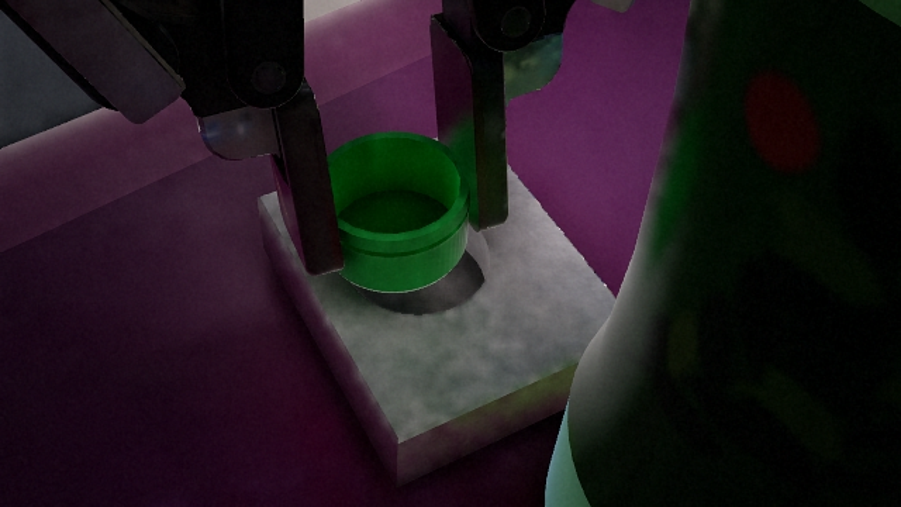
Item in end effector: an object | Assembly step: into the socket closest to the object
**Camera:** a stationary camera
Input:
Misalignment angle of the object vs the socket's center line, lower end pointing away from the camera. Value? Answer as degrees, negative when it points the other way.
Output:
-1

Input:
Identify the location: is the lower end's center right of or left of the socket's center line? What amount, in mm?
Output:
left, 4 mm

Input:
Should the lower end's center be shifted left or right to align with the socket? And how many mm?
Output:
right, 4 mm

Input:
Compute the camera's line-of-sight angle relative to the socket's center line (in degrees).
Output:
40 degrees

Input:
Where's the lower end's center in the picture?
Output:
(395,241)

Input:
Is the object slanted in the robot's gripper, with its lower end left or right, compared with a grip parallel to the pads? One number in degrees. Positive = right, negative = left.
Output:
0

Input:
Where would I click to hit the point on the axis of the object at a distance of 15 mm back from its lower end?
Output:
(392,188)

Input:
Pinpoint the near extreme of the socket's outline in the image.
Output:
(414,314)

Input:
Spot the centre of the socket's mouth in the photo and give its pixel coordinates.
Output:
(416,255)

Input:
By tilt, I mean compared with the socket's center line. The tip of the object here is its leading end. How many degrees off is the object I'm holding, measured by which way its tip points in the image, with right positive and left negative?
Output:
3°

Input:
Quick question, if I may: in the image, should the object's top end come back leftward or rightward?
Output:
It should come back 3° rightward.

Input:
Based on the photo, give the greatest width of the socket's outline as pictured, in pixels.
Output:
147 px

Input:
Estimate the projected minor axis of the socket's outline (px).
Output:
112 px

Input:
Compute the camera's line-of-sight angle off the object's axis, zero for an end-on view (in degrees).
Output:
42 degrees

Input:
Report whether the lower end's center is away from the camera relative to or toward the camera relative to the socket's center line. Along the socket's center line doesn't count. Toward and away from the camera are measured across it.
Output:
away

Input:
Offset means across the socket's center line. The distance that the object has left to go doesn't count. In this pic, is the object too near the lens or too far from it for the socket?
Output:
Too far

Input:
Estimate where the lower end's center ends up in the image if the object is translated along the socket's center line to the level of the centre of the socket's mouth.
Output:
(395,250)
